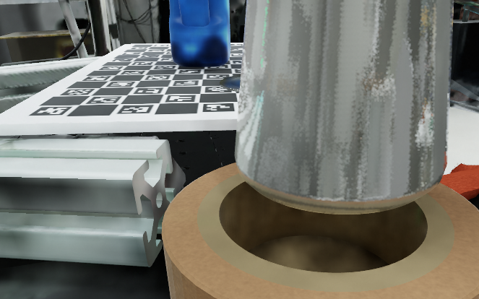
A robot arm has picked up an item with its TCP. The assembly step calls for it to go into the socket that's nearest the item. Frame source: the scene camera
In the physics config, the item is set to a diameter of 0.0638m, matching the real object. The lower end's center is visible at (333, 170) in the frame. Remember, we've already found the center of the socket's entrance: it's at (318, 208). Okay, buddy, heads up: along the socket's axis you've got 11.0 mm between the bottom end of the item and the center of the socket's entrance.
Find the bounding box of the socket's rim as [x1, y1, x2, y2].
[219, 168, 427, 272]
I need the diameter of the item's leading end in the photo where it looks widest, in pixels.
187 px
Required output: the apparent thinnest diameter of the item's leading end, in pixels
79 px
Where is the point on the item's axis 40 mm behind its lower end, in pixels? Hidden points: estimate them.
(339, 41)
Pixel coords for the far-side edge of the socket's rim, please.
(322, 168)
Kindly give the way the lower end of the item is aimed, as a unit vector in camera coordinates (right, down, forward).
[0.06, 0.90, 0.43]
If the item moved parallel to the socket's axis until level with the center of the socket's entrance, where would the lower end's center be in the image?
(331, 200)
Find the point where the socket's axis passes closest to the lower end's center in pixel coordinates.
(320, 177)
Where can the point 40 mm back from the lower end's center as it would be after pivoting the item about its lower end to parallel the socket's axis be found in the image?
(342, 40)
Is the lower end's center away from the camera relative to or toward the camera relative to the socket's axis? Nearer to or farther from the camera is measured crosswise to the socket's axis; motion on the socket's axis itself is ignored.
Away
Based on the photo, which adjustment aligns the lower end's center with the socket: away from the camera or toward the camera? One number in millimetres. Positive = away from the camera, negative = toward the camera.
-6.1
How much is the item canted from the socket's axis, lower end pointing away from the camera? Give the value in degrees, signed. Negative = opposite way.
1
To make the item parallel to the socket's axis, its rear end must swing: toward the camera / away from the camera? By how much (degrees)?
Away, 1°
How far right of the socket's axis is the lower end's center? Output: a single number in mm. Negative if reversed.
4.1
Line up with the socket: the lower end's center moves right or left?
Left
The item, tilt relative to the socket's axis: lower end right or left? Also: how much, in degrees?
Right, 1°
